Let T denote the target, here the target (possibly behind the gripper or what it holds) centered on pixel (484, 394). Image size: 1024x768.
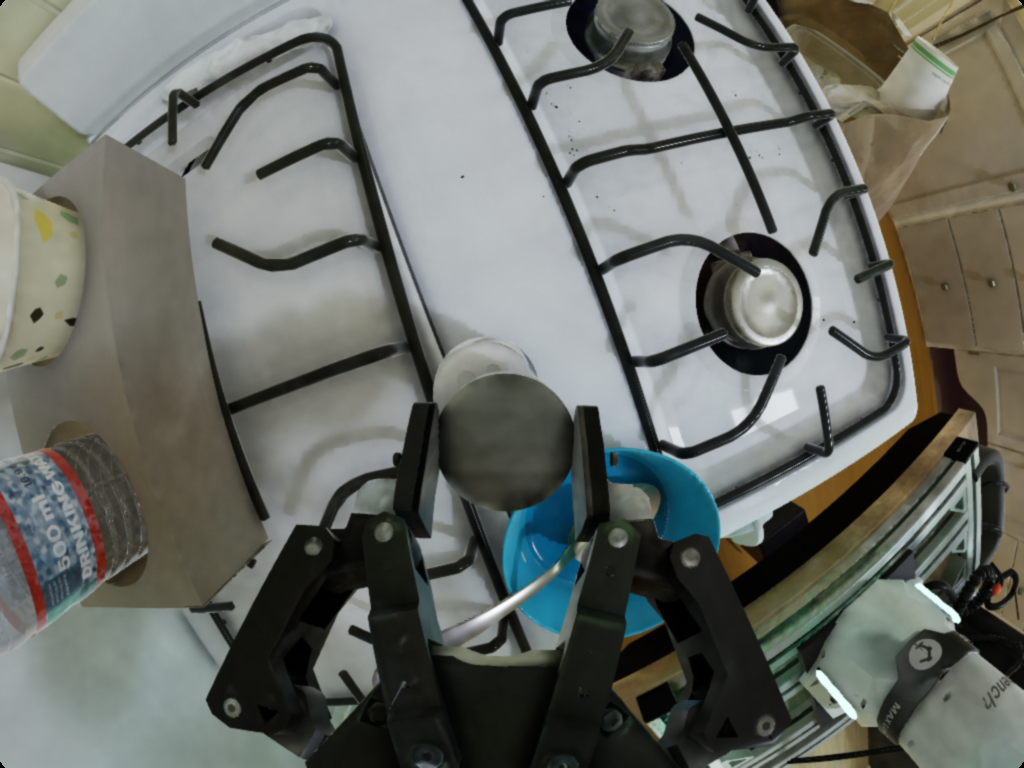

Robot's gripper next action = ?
Shift the grasped object 7.8 mm to the left and 12.5 mm toward the top of the picture. Then push it straight on.
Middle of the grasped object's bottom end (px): x=505, y=436
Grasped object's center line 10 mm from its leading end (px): x=505, y=442
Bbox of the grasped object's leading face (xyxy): [440, 370, 570, 498]
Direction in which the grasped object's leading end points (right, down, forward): [-0.01, -0.09, 1.00]
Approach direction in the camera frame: [-0.01, -0.10, 0.99]
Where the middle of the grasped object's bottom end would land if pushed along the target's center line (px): x=505, y=427
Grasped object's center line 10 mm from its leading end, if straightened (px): x=505, y=443
